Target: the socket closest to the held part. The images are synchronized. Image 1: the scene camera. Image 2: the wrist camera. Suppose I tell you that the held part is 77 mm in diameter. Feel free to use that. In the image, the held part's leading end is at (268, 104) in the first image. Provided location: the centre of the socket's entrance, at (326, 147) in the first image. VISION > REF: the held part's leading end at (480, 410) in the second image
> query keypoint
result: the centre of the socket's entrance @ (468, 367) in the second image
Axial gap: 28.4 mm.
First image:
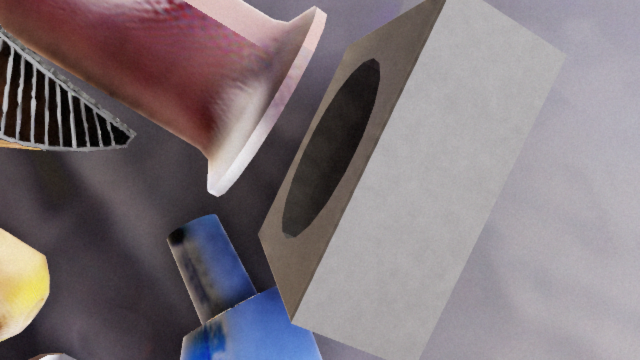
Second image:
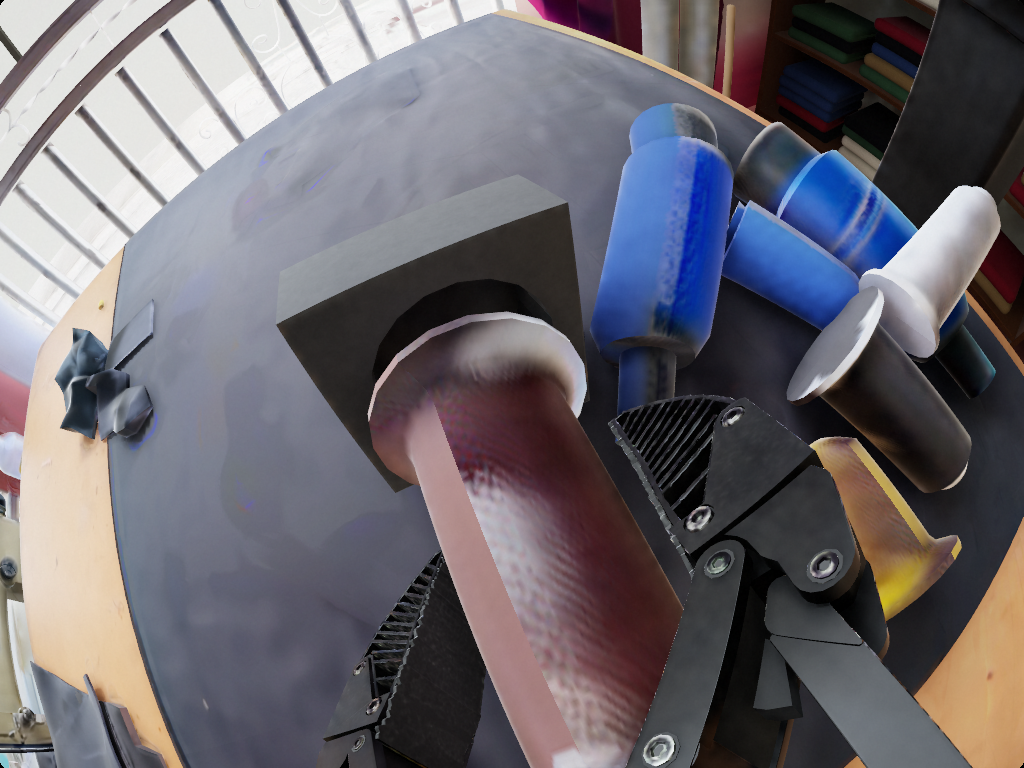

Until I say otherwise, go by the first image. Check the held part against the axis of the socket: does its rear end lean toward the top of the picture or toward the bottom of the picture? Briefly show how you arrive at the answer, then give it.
Leading end at (268, 104)
50 mm back along its center line: (142, 28)
If it were straight, that would be at (138, 39)
The difference has a component of 11.1 px toward the top of the picture
At about 2.91 px/mm, that's 11.1 / 2.91 = 3.8 mm
Its rear end leans asin(3.8 / 50) = 4° that way, so its leading end points toward the bottom of the picture
=> Up

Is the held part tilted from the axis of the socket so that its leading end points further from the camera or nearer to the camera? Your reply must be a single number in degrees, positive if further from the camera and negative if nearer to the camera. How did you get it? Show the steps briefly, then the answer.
If it were straight, the held part would be seen about 85° from end-on
It's seen about 84° from end-on
Its rear end leans 85 - 84 = 1° nearer to the camera, so its leading end points further from the camera
=> +1

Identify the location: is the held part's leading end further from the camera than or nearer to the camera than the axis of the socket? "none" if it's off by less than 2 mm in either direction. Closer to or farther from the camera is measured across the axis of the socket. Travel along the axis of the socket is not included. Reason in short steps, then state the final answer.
The first image: leading end at (268, 104), socket at (326, 147)
The second image: leading end at (480, 410), socket at (468, 367)
Let g be the gap along the axis, d the offset away from the first image's camera, and s the offset downward in the first image
s ≈ -4.9 mm
In the first image it looks 26.5 mm out along the axis: 0.97 g + 0.23 d = 26.5
In the second image it looks 14.9 mm out along the axis: 0.67 g + 0.73 d + 0.15 s = 14.9
Solving: g = 28.4 mm, d = -4.7 mm
=> Nearer

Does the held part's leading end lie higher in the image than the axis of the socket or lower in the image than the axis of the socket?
Higher
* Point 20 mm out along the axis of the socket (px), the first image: (281, 125)
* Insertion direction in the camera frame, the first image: [0.87, 0.42, 0.25]
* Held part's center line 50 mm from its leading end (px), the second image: (532, 528)
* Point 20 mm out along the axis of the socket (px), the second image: (486, 399)
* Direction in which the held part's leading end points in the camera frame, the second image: [-0.33, -0.61, 0.72]
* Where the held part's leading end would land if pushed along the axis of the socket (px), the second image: (454, 363)
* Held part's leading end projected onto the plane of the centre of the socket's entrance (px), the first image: (334, 138)

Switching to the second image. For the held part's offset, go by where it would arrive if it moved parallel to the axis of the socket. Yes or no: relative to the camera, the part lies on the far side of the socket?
No

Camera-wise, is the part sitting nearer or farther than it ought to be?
nearer
